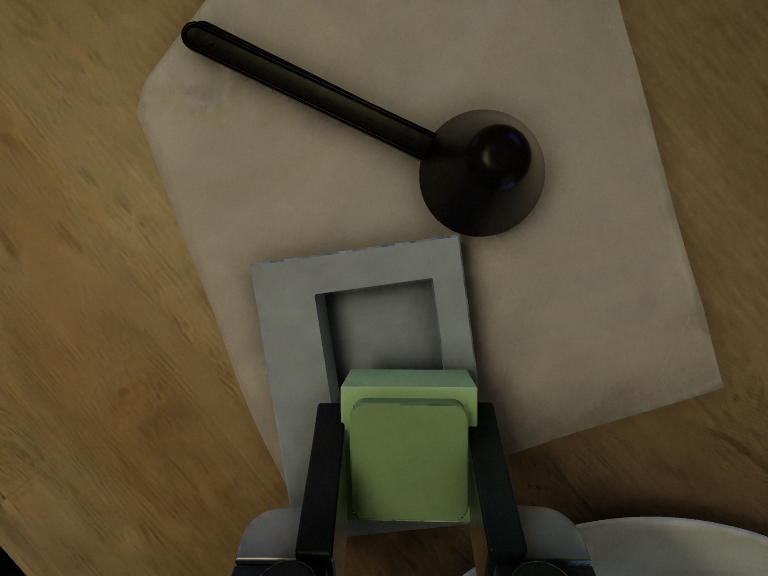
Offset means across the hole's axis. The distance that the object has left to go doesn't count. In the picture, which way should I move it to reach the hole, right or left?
left
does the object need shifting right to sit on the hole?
no
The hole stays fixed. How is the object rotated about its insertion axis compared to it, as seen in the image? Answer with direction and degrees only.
clockwise 7.7 degrees
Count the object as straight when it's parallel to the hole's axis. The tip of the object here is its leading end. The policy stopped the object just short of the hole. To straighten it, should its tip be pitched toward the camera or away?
Its tip should be pitched toward the camera.
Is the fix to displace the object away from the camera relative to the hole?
No
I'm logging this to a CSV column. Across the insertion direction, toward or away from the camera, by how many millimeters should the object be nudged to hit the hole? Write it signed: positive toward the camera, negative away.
20.9
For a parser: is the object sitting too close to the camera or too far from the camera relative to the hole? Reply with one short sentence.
It is too far from the camera.
